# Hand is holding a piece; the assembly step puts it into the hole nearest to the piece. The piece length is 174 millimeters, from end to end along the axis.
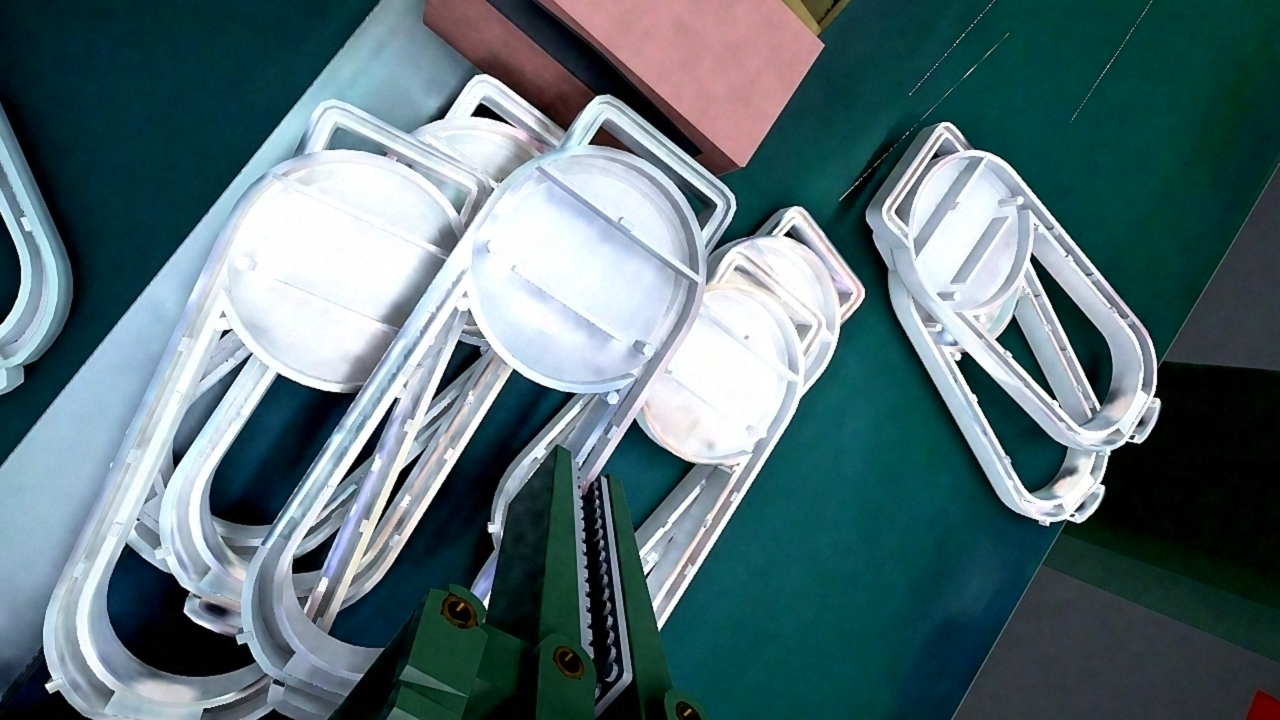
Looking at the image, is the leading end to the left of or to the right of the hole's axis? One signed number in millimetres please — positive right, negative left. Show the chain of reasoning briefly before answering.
Leading end at [669, 147], hole at [584, 62]
Gap along the axis ≈ 5.2 mm
Pushed straight in, it lands at [679, 132]
Its miss has a component of 117.9 px right
Scale that way ≈ 3.86 px/mm
Offset = 117.9 / 3.86 = 30.5 mm
Answer: 30.5
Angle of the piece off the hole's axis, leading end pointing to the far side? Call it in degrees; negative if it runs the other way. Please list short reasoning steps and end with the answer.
If it were straight, the piece would be seen about 68° from end-on
It's seen about 73° from end-on
Its back end leans 73 - 68 = 5° to the far side, so its leading end points to the near side
Answer: -5
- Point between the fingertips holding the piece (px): [565, 500]
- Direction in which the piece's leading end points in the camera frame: [0.54, -0.84, 0.03]
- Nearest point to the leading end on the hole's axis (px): [573, 78]
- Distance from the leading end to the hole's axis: 30.7 mm
